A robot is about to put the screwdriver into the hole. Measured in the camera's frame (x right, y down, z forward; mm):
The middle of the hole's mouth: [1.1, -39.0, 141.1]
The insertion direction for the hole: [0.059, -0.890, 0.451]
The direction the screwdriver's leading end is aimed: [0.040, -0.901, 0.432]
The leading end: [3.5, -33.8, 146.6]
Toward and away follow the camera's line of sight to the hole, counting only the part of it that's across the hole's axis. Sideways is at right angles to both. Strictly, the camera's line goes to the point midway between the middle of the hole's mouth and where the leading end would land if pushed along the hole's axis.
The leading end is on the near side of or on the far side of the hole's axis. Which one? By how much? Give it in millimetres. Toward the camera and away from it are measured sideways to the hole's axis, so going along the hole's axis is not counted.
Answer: 7.1 mm to the far side

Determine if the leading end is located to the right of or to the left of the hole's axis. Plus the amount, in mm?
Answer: 2.7 mm right

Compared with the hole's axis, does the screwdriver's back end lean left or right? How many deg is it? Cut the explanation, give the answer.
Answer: 1.1 degrees right

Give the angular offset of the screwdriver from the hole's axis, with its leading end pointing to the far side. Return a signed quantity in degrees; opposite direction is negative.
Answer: -1.2
